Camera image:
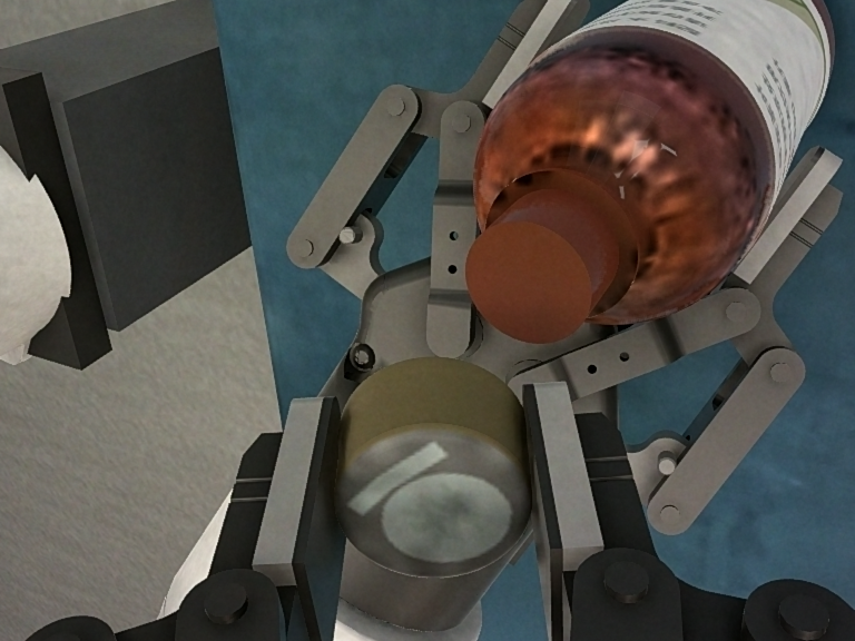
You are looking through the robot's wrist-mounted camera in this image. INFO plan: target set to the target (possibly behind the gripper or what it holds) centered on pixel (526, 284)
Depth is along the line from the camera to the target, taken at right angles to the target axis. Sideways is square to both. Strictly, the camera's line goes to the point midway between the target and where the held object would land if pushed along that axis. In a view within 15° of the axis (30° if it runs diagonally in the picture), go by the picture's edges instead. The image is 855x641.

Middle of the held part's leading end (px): [433, 435]
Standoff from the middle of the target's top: 34 mm
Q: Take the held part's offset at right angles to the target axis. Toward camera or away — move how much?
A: 11 mm toward the camera.
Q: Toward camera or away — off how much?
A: 11 mm away from the camera.
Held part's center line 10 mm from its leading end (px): [433, 475]
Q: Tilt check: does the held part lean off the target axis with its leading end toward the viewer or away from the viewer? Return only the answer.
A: Away
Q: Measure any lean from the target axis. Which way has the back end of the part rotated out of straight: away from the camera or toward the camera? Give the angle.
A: Toward the camera, 15°
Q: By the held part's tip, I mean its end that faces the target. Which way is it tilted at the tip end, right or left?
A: left
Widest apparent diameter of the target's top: 136 px
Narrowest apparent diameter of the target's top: 112 px
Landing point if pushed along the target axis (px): [515, 336]
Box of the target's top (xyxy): [465, 221, 592, 344]
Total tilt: 27°
